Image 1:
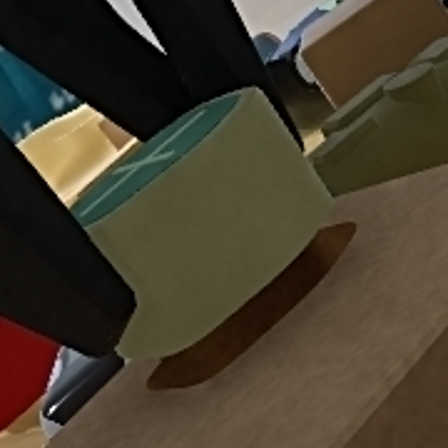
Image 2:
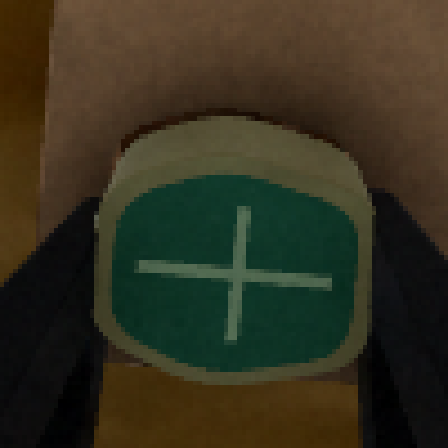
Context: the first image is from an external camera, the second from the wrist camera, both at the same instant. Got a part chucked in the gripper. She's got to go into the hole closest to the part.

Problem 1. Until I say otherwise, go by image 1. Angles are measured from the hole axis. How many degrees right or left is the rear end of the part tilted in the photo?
2° right.

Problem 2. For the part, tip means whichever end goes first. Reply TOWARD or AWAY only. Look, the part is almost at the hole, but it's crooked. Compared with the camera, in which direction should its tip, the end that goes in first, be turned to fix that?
TOWARD

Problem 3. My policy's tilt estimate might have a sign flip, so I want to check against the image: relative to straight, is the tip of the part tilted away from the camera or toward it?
The tip is tilted away from the camera.
